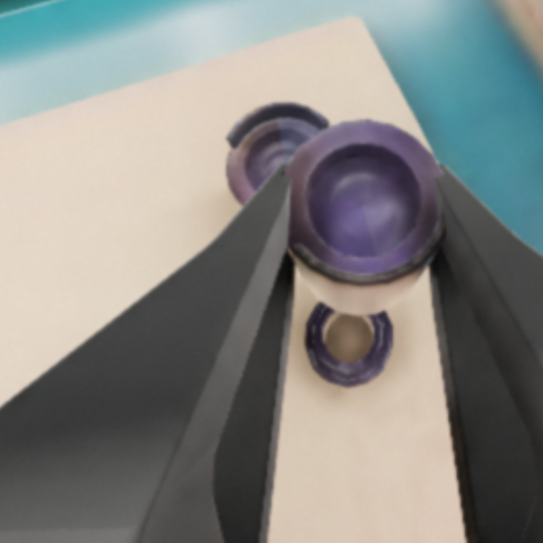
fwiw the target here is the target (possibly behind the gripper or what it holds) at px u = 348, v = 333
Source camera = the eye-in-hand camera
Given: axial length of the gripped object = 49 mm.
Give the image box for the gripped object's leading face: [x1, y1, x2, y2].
[297, 185, 423, 315]
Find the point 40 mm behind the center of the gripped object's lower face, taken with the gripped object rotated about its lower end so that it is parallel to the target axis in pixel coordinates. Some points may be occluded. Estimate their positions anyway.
(361, 180)
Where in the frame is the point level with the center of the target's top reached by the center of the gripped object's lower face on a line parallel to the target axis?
(359, 283)
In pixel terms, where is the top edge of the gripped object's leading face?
(360, 184)
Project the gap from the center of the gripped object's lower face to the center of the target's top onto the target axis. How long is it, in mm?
Unclear from nearly end-on: probably 31 to 50 mm. A look from the side would settle it.
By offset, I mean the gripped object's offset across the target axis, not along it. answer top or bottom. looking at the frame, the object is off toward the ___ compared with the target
top
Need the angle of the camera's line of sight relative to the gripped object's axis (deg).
11 degrees
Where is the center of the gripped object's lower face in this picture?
(360, 246)
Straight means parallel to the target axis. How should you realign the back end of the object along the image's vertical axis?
Tilt it up
